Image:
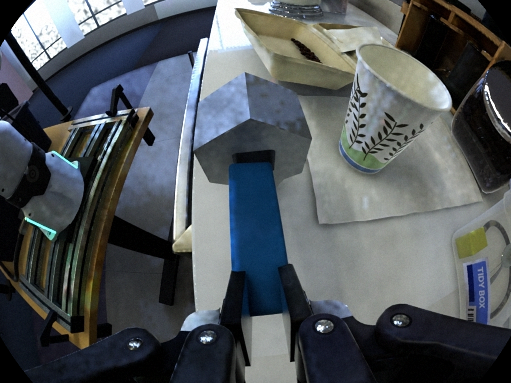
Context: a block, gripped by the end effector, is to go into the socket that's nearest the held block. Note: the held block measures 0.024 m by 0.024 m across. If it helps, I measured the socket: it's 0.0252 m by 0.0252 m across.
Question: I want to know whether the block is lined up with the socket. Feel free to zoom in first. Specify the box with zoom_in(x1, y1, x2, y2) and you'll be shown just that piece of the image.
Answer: zoom_in(120, 90, 350, 320)
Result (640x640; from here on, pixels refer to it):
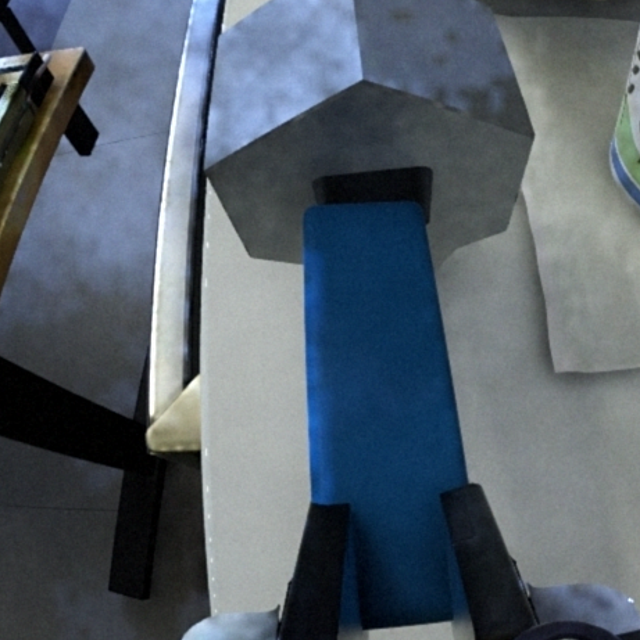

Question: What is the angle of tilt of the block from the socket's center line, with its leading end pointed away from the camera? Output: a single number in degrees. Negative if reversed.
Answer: 10

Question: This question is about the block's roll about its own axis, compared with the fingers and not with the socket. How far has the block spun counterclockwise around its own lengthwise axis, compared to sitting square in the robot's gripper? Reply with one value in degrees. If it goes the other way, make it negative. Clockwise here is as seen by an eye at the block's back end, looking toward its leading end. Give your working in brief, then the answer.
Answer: Across its leading end, its midline runs from (306, 238) to (416, 233)
Square in the fingers, that would run from (307, 242) to (416, 230)
So it's rolled about 6° clockwise
=> -6

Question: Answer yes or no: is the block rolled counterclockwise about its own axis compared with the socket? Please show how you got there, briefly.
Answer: Across its leading end, its midline runs from (306, 238) to (416, 233)
Matched to the socket, that would run from (307, 242) to (416, 230)
So it's rolled about 6° clockwise
=> no

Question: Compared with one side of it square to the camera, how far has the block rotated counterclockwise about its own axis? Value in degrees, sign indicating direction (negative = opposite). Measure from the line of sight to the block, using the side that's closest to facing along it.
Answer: -4
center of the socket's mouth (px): (374, 204)
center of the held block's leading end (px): (361, 236)
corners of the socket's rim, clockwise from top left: (309, 177), (433, 164), (429, 226), (325, 237)
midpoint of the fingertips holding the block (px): (399, 543)
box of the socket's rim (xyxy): [309, 164, 433, 237]
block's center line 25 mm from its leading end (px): (371, 338)
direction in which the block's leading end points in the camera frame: [-0.09, -0.82, 0.56]
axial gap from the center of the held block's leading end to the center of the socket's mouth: 8.1 mm
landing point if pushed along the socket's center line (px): (358, 204)
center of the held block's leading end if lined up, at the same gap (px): (378, 235)
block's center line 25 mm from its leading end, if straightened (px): (372, 347)
